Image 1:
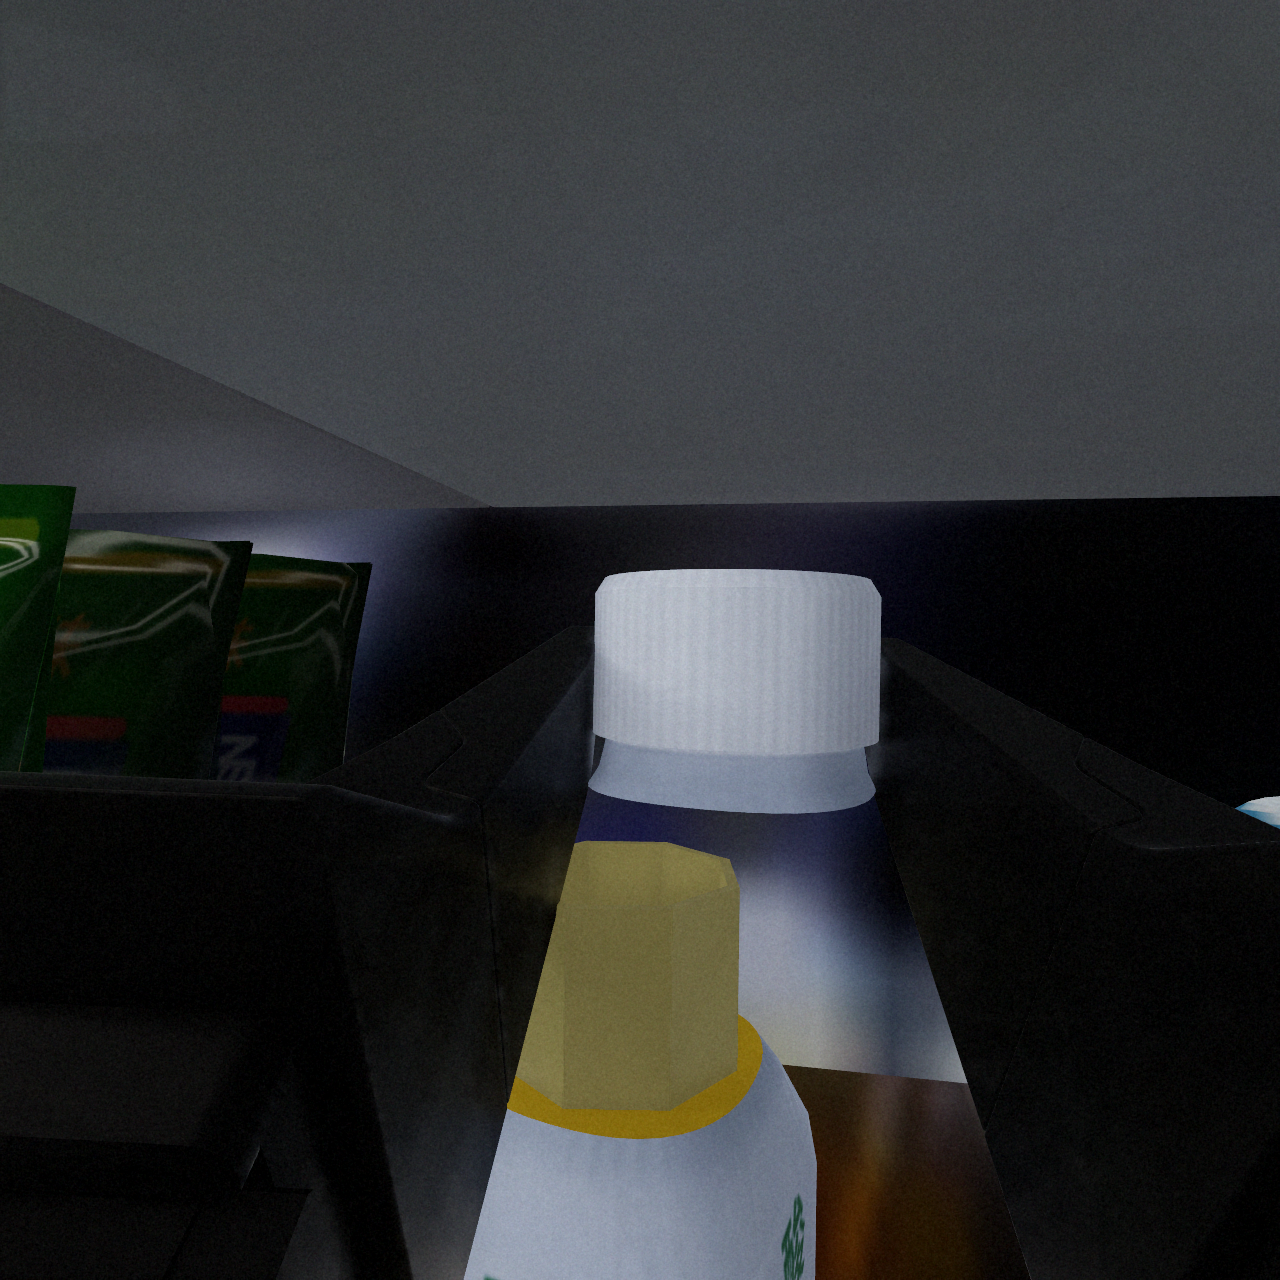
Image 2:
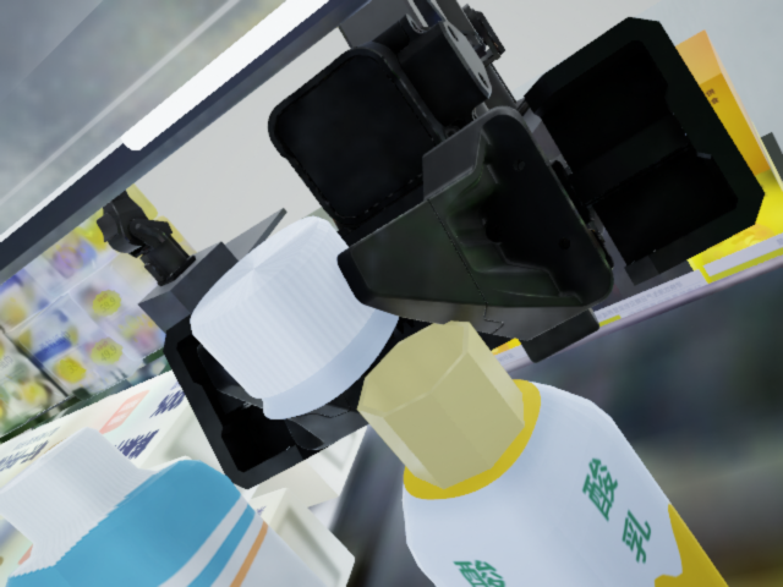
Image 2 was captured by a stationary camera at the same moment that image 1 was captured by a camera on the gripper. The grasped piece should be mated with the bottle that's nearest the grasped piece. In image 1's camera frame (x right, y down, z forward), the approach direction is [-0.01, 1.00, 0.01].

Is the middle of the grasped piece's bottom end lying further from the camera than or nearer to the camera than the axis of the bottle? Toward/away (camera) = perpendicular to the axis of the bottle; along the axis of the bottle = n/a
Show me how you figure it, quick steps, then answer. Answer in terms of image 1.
Image 1: leading end at (731,782), bottle at (623,870)
Image 2: leading end at (331,357), bottle at (412,366)
Let g be the gap along the axis, d the offset away from image 1's camera, and s the offset to the right in image 1
s ≈ 14.0 mm
In image 1 it looks 11.2 mm out along the axis: 0.96 g + 0.29 d - 0.02 s = 11.2
In image 2 it looks 12.9 mm out along the axis: 0.91 g - 0.37 d + 0.19 s = 12.9
Solving: g = 11.7 mm, d = 1.0 mm
Answer: Further
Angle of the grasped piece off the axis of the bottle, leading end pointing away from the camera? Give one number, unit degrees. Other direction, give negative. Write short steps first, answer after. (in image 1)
If it were straight, the grasped piece would be seen about 79° from end-on
It's seen about 80° from end-on
Its upper end leans 80 - 79 = 1° further from the camera, so its leading end points nearer to the camera
Answer: -1
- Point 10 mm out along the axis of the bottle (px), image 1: (624,794)
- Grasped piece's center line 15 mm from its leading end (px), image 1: (734,668)
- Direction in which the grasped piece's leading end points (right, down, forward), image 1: [-0.02, 1.00, 0.00]
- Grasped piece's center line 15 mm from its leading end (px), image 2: (288,308)
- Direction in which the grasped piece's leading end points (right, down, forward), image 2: [0.59, 0.73, 0.34]
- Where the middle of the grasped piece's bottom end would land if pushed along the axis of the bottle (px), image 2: (362,393)
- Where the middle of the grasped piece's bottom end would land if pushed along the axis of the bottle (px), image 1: (730,870)
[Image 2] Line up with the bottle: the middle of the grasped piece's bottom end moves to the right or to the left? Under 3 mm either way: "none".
Right
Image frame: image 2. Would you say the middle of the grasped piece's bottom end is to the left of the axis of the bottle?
Yes
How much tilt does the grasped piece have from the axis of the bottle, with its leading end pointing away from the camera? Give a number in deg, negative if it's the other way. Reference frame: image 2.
0
